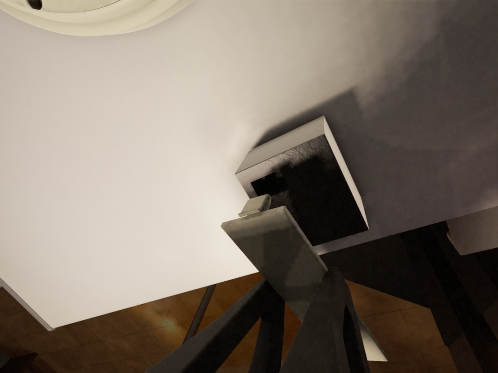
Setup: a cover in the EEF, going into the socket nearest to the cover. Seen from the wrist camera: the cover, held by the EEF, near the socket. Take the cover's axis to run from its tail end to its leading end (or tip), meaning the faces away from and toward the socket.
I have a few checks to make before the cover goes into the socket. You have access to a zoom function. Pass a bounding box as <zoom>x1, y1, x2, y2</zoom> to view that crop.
<zoom>230, 140, 340, 250</zoom>
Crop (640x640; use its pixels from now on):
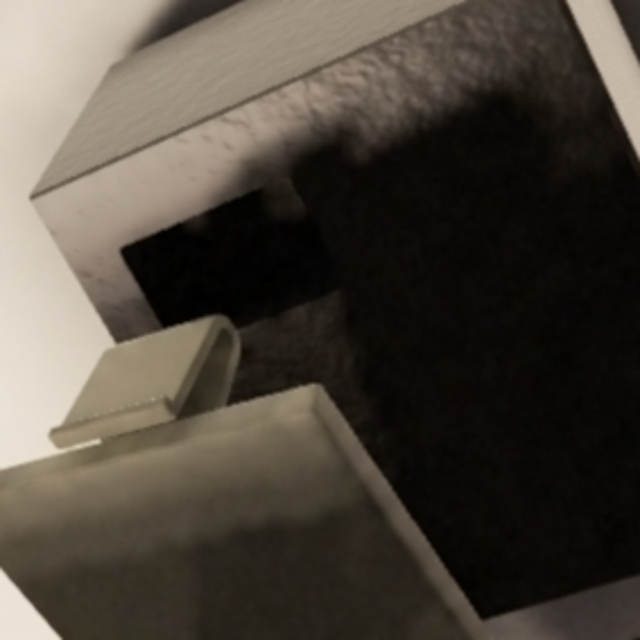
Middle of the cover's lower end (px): (175, 339)
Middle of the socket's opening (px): (230, 267)
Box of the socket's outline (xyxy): [115, 175, 347, 353]
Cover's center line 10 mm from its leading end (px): (137, 441)
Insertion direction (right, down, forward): [0.21, -0.45, 0.87]
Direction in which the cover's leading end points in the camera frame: [0.27, -0.63, 0.73]
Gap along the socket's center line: 13 mm
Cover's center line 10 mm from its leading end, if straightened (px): (147, 415)
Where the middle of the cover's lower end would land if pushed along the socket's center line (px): (207, 253)
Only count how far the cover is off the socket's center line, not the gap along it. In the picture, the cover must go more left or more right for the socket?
More right
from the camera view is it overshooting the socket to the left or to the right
to the left
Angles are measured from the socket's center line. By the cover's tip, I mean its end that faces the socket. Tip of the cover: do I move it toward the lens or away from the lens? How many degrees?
Away from the lens, 13.7°
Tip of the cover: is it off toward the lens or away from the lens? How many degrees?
Toward the lens, 13.7°
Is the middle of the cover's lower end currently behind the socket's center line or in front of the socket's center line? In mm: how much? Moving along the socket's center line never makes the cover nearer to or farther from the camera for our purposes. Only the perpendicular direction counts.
0 mm
